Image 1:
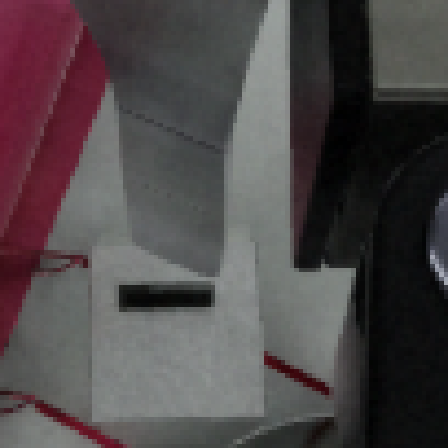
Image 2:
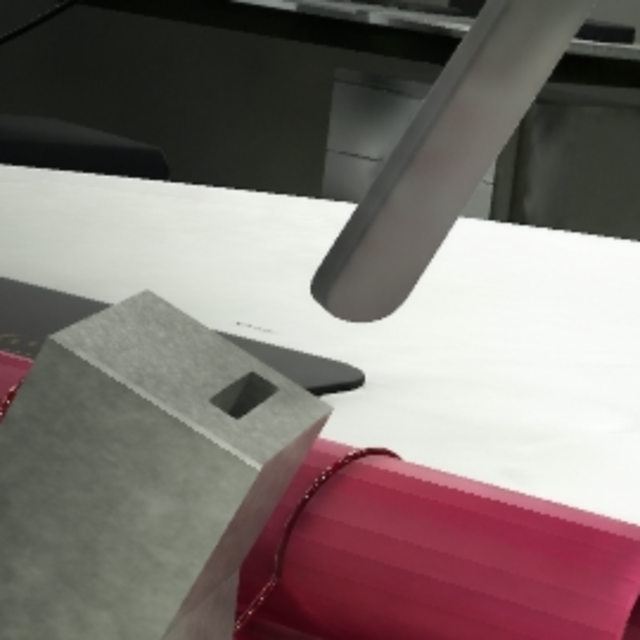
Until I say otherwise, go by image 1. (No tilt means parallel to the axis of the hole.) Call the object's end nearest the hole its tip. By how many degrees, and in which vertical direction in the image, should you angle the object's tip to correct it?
2° up

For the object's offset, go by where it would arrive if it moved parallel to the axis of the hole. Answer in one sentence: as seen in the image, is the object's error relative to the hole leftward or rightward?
Its error is rightward.

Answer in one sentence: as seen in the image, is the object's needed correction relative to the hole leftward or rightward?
Its needed correction is leftward.

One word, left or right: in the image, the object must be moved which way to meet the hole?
left

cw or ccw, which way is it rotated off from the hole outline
cw

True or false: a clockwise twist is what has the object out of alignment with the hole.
True

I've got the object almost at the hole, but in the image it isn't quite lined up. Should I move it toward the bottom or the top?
bottom

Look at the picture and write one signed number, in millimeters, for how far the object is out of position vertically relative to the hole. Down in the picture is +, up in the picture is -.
-5.5 mm

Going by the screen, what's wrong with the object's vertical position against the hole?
It's high
